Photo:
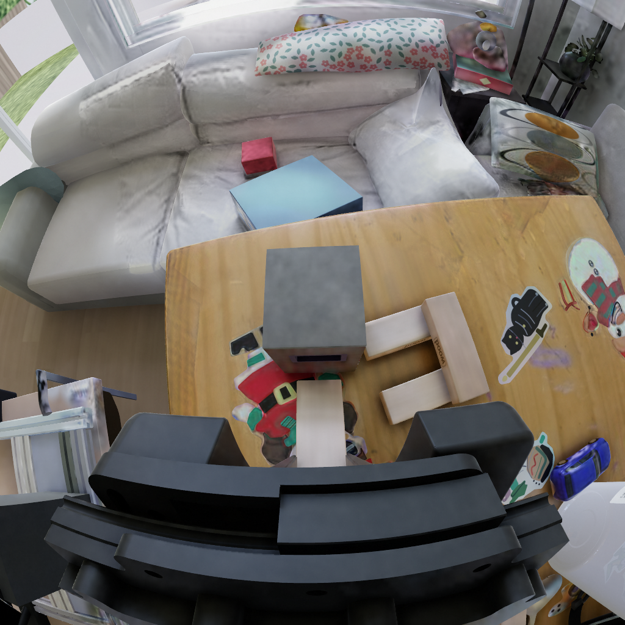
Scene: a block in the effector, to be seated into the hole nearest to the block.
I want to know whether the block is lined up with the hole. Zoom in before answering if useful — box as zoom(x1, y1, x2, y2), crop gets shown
zoom(210, 320, 380, 490)
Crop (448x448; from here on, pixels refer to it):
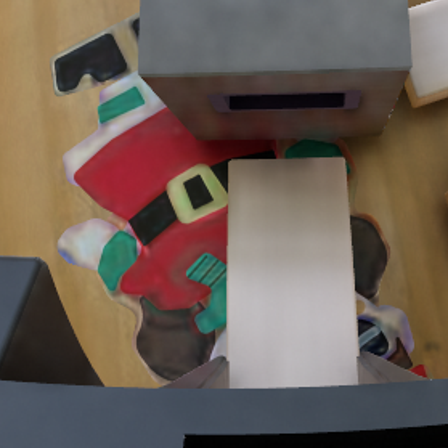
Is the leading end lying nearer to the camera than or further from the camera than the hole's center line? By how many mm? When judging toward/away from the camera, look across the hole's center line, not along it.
2.3 mm further
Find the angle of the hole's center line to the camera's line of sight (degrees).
78
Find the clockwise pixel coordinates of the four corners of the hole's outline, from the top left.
[222, 95], [346, 92], [344, 107], [229, 110]
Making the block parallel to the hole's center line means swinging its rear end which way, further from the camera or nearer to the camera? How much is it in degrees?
23° further
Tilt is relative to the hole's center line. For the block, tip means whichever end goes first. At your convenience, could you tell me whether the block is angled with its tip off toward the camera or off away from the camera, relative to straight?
Away
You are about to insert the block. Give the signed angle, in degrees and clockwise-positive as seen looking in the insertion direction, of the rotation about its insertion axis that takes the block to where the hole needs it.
-2°
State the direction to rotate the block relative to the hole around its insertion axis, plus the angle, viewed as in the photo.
counterclockwise, 2°
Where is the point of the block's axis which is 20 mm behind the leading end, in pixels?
[289, 257]
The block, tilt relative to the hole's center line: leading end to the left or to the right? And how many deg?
1° left
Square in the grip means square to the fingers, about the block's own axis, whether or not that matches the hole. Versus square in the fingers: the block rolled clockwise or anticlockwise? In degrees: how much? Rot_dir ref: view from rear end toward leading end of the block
1° clockwise
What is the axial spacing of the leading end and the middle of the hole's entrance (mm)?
15.6
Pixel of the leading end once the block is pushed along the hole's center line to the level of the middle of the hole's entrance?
[285, 104]
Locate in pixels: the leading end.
[286, 173]
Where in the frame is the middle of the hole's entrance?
[285, 101]
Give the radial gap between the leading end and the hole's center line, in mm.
2.3
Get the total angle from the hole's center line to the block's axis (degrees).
23
